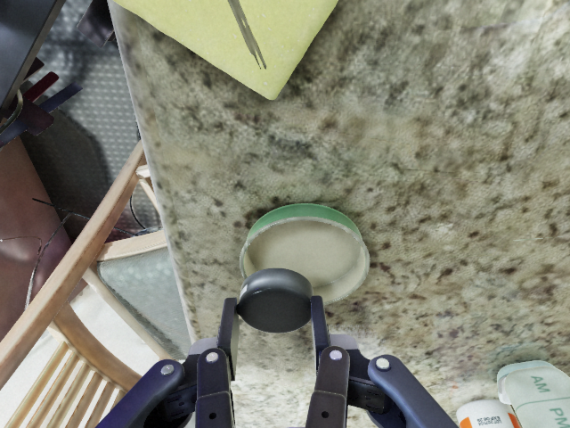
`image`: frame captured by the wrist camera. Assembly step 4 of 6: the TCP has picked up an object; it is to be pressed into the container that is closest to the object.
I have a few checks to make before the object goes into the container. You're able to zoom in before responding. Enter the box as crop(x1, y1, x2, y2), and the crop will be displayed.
crop(150, 140, 420, 410)
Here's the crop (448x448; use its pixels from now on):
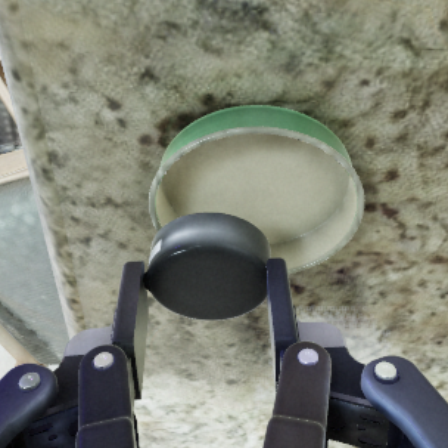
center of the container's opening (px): (255,212)
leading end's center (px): (210,251)
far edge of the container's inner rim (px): (252,275)
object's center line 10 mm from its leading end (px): (209,276)
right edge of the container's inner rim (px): (358,215)
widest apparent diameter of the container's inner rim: 203 px
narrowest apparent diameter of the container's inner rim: 140 px
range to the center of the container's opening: 20.3 cm
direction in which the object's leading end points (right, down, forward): [0.01, -0.63, 0.78]
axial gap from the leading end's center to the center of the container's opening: 12.2 mm
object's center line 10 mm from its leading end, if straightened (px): (209,276)
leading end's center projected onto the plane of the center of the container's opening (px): (212,224)
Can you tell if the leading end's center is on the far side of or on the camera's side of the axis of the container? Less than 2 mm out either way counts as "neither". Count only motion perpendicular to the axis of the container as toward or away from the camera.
far side
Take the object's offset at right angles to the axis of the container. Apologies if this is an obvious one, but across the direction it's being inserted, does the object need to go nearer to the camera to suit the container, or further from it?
nearer
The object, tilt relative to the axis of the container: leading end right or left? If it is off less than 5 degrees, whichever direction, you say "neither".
neither
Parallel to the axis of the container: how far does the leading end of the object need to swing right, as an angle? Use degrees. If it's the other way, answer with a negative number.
+1
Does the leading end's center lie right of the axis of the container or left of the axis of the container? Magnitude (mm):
15.1 mm left
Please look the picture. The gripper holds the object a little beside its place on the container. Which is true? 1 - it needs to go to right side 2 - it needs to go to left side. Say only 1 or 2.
1
